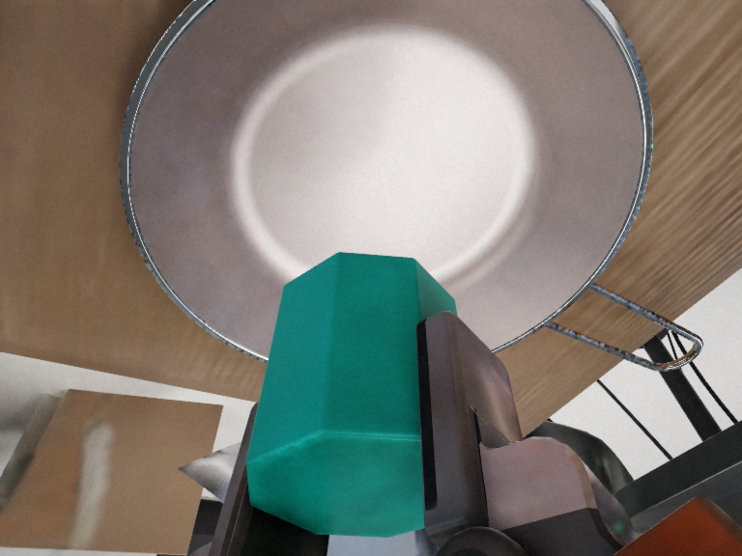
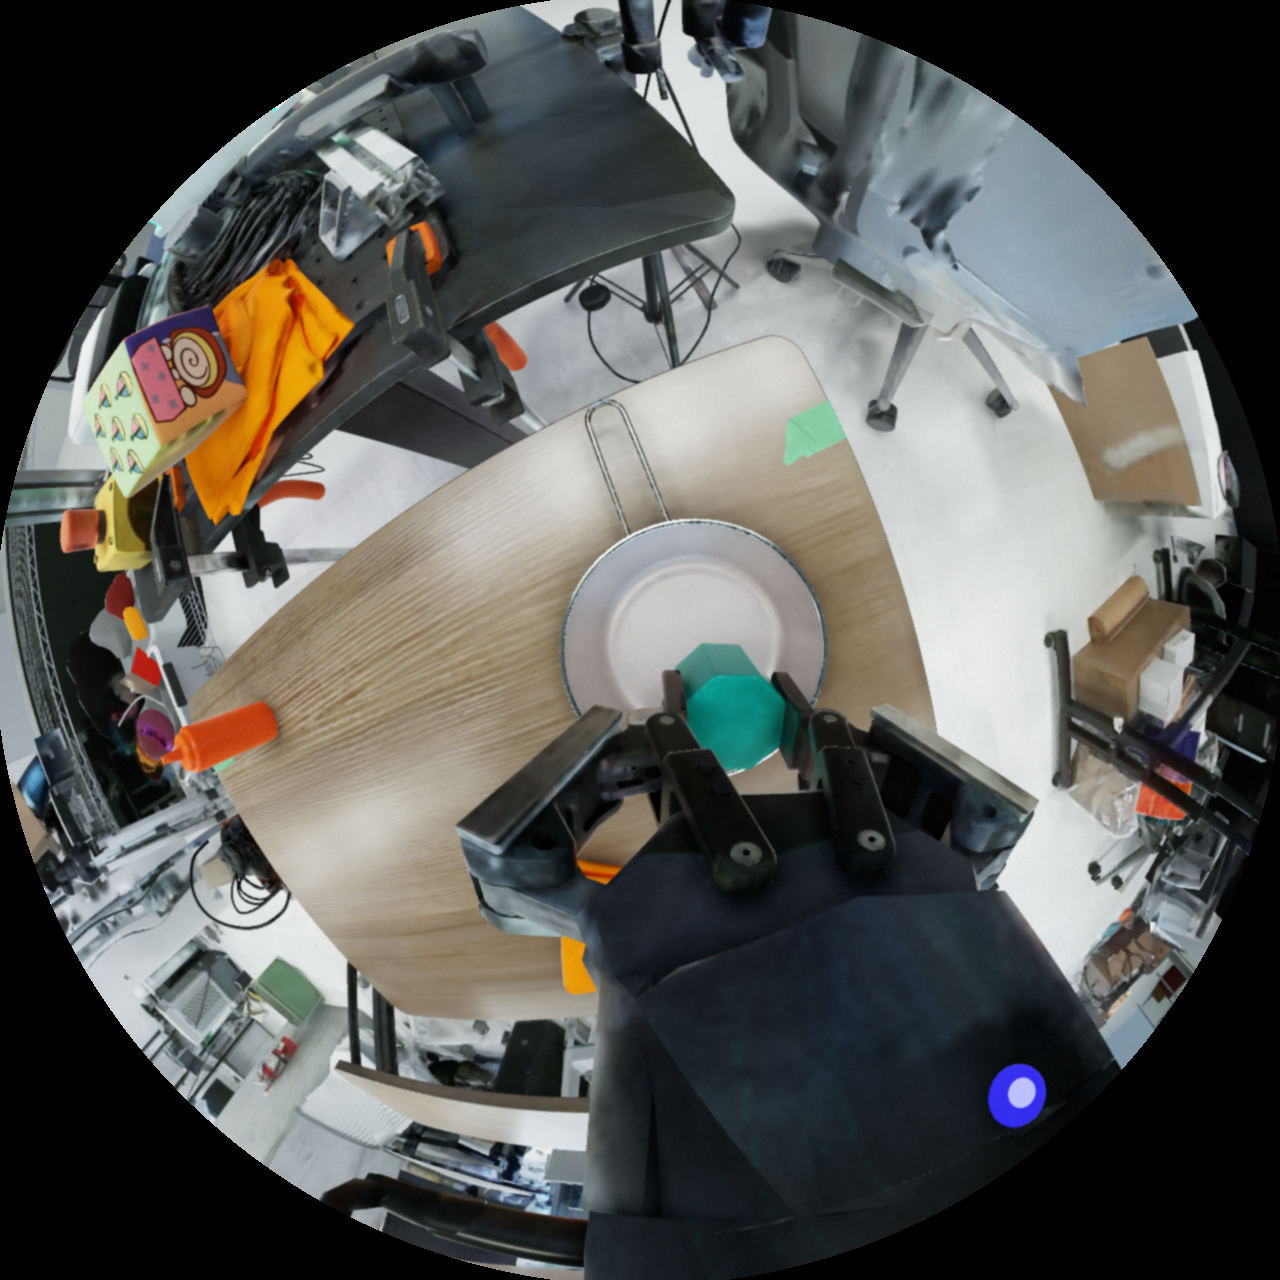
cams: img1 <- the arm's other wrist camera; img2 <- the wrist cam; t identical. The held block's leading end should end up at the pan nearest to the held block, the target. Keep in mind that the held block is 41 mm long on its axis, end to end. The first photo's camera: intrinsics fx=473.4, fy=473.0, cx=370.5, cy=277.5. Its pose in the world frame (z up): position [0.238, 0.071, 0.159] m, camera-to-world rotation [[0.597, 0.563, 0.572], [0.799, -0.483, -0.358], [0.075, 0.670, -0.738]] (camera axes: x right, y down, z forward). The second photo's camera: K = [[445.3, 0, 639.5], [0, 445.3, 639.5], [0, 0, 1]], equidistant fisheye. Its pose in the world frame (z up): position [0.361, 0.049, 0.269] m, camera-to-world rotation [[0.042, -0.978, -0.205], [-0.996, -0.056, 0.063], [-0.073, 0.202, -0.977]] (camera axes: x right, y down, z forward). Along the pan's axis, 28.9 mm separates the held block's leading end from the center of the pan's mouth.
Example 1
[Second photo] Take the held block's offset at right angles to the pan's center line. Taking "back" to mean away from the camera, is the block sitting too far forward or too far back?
too far back

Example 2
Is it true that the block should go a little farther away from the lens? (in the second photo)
No

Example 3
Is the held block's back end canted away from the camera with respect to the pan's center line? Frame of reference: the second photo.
Yes

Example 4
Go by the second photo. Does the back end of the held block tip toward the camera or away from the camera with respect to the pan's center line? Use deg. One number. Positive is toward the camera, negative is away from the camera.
-4

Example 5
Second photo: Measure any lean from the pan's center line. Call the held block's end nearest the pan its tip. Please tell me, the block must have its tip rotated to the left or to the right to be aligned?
To the right.

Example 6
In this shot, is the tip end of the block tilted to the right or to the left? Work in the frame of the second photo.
It's tilted to the left.
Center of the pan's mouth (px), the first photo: [390, 230]
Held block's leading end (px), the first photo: [366, 316]
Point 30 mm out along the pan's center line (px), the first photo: [404, 310]
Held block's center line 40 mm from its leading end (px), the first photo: [363, 490]
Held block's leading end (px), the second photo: [717, 683]
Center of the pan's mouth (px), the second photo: [695, 659]
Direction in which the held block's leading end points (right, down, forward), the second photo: [0.02, -0.26, 0.97]
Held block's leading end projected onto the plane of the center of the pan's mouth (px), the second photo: [711, 666]
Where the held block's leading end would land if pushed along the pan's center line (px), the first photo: [359, 239]
